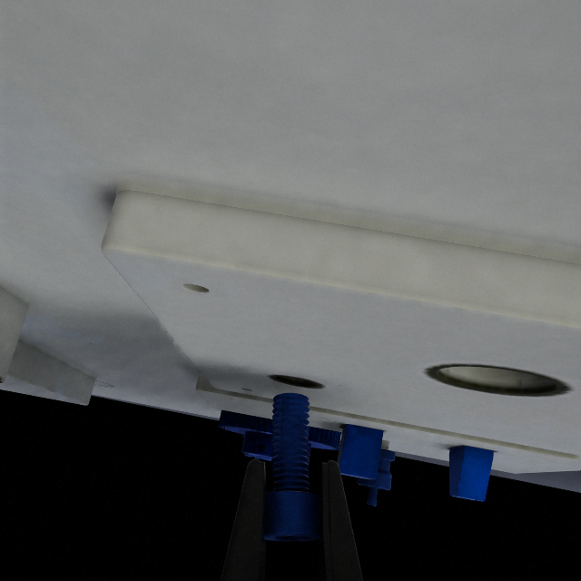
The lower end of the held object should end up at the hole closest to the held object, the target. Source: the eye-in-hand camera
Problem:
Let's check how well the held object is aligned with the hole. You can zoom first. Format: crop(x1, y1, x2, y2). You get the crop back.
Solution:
crop(180, 350, 400, 570)
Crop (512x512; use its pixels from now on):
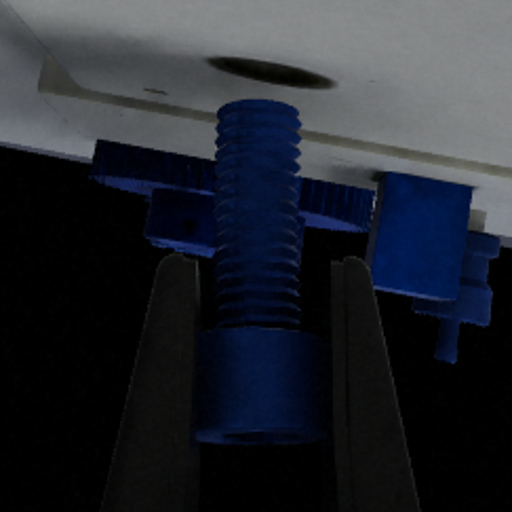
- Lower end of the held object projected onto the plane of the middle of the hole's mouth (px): (266, 68)
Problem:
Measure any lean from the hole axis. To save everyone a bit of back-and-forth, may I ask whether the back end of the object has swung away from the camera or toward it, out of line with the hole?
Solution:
Toward
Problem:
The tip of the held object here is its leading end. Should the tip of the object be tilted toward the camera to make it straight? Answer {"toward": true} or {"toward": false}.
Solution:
{"toward": true}
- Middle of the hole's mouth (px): (271, 73)
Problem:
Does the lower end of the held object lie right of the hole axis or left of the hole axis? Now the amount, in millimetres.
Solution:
0 mm
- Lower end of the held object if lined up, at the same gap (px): (263, 116)
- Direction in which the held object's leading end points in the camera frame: [0.00, -0.88, 0.47]
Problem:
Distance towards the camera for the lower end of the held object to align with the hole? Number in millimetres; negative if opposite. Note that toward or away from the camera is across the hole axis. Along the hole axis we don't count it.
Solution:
-2
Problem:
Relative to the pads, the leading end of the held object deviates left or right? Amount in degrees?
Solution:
Left, 1.0°
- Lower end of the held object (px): (258, 112)
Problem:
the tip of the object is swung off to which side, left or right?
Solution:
left
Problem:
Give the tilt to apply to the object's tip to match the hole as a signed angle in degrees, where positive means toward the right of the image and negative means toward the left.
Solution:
+10.2°
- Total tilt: 15.1°
